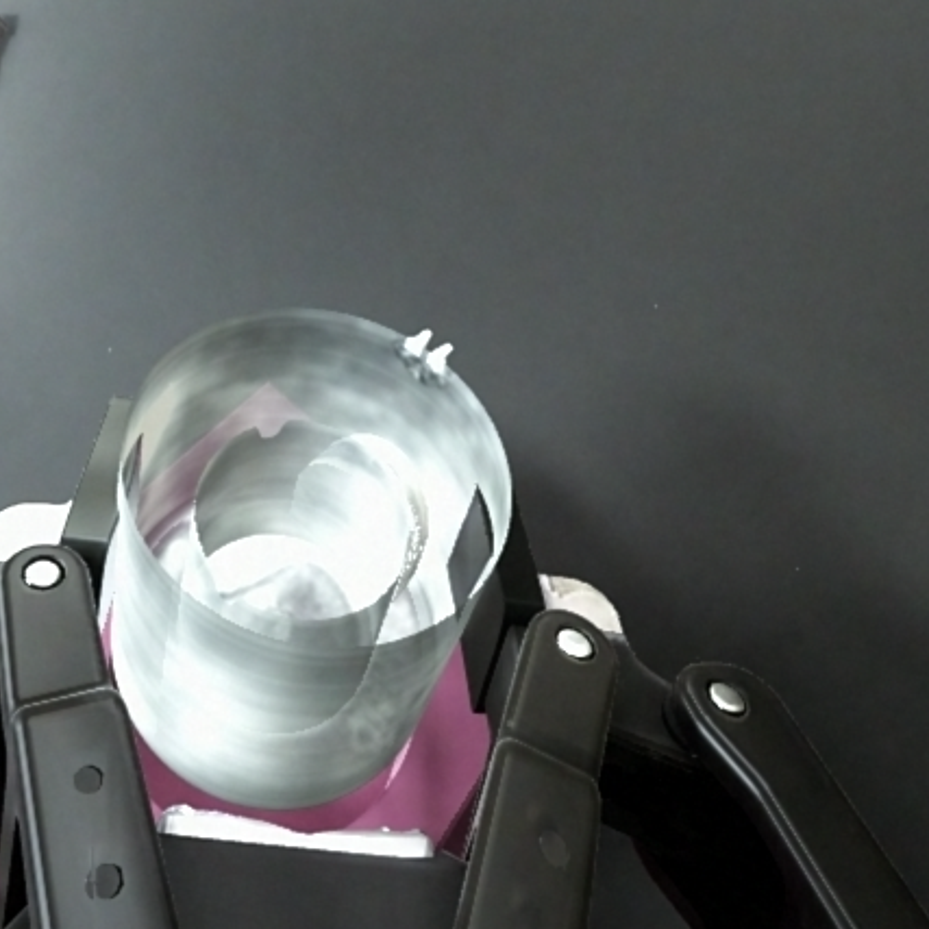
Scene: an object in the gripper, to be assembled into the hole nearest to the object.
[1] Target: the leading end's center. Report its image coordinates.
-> (275, 625)
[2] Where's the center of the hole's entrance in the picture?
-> (268, 656)
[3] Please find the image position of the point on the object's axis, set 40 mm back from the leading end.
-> (310, 486)
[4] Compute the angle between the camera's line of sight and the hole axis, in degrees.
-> 20 deg
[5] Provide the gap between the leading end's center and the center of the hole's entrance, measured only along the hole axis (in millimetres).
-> 13.7 mm
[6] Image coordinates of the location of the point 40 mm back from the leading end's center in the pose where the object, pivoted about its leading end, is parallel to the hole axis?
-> (303, 516)
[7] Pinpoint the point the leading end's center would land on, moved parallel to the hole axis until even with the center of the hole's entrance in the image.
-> (267, 655)
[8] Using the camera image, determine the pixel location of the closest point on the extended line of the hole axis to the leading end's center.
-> (275, 626)
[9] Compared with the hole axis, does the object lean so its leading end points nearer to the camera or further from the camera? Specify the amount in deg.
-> nearer, 8 deg
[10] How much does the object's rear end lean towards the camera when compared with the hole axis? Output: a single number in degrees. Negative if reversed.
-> -8
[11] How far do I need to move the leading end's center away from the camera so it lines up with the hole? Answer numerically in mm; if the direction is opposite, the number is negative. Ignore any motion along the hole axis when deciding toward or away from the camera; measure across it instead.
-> -0.1
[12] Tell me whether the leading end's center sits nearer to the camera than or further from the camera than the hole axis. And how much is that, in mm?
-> further, 0.1 mm
